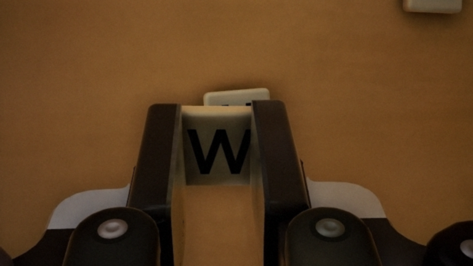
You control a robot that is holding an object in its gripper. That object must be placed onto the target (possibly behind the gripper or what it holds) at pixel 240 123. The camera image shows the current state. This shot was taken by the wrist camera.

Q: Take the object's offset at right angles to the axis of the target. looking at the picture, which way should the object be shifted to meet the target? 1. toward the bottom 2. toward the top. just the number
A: 2
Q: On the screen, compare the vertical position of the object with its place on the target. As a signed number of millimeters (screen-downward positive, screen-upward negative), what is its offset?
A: +1.4 mm
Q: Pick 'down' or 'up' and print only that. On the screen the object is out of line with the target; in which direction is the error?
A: down
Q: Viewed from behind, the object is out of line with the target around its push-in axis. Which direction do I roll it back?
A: Counterclockwise
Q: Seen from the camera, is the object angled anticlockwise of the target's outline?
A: No
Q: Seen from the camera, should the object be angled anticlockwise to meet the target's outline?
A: Yes
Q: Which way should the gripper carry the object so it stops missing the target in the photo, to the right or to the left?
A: It should carry it to the right.
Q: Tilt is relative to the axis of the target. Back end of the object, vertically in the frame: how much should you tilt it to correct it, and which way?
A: 23°, up
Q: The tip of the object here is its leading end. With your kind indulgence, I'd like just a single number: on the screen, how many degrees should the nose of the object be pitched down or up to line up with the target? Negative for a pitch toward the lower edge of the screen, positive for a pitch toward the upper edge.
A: -23°
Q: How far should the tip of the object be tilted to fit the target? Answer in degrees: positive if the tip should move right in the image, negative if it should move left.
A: -10°
